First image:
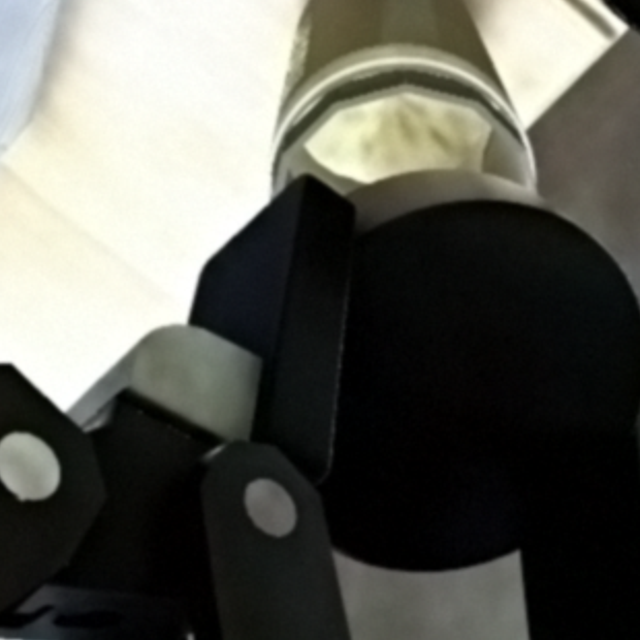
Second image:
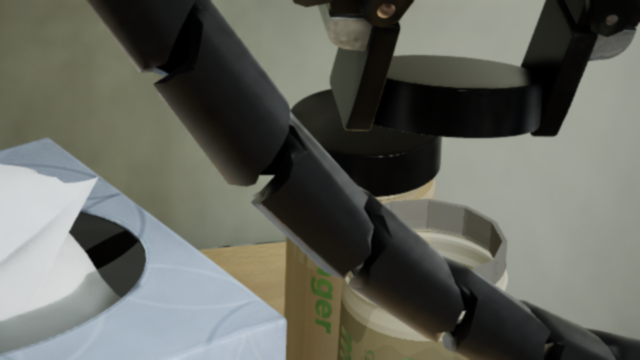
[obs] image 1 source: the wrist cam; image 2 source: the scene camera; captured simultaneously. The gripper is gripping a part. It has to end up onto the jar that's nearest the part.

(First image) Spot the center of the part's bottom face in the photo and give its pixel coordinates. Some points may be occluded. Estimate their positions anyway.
(431, 357)
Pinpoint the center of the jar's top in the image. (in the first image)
(406, 216)
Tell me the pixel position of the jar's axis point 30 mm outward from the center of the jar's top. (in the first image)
(419, 309)
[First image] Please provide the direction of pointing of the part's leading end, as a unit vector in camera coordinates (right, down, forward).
[-0.41, -0.26, 0.88]
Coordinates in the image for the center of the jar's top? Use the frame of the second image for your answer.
(428, 236)
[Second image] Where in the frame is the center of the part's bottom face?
(447, 118)
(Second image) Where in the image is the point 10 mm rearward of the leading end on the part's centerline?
(450, 82)
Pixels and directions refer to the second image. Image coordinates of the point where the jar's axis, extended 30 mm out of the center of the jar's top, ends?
(434, 142)
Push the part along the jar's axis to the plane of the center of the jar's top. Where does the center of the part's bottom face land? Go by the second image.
(438, 238)
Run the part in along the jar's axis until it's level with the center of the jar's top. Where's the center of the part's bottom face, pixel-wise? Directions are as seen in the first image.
(411, 232)
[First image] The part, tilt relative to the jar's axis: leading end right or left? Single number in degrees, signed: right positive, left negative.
-14
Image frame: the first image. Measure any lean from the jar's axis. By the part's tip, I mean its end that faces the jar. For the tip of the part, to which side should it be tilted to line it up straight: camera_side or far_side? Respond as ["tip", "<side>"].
["tip", "camera_side"]
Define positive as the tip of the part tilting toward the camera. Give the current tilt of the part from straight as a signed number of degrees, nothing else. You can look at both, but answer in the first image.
-5
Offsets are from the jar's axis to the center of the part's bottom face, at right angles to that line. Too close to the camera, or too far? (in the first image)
Too far.
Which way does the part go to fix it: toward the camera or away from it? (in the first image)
Toward the camera, 2.9 mm.
